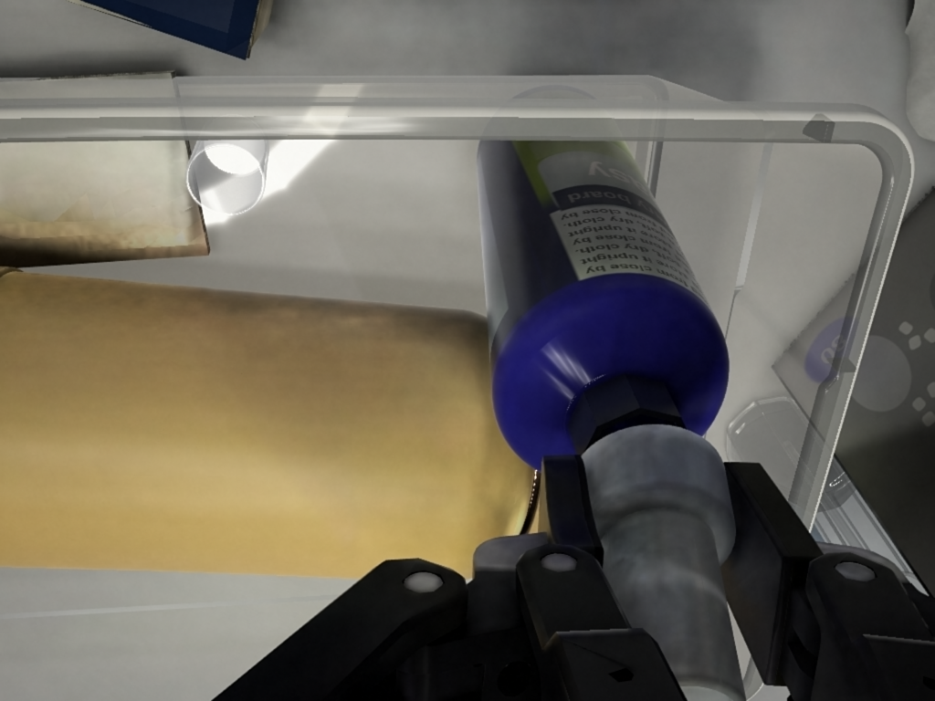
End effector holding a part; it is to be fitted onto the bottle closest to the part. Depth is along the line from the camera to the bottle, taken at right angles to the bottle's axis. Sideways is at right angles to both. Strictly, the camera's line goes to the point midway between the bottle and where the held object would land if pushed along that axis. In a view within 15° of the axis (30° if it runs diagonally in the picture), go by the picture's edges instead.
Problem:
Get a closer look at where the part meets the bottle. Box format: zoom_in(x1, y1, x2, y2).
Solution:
zoom_in(500, 271, 930, 701)
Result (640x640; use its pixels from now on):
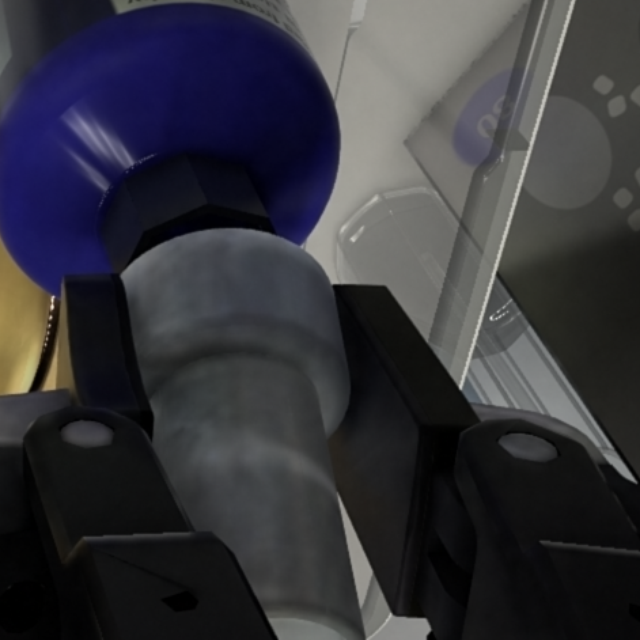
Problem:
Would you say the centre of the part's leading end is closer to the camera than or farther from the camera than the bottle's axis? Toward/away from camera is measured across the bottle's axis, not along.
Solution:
closer
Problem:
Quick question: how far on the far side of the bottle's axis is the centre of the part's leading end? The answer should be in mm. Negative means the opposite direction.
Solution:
-2
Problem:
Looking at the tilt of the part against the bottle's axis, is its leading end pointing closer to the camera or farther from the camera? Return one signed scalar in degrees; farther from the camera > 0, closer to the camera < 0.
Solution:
-1
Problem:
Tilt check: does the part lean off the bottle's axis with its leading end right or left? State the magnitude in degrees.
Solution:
8 degrees right
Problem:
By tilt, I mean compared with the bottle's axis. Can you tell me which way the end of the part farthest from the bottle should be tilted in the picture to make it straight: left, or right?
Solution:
Right
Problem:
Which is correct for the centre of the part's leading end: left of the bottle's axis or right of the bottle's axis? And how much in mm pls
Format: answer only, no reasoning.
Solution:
0 mm
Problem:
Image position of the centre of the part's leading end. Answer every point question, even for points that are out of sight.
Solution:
(218, 312)
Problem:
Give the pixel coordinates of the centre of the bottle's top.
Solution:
(204, 274)
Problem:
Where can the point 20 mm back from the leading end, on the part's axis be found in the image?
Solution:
(242, 439)
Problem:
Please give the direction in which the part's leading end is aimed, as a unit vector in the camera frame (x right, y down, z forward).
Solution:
[0.02, -0.59, 0.81]
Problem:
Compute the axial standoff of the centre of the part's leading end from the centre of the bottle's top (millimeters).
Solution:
10
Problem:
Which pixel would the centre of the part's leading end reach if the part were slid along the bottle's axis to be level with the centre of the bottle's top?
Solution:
(196, 262)
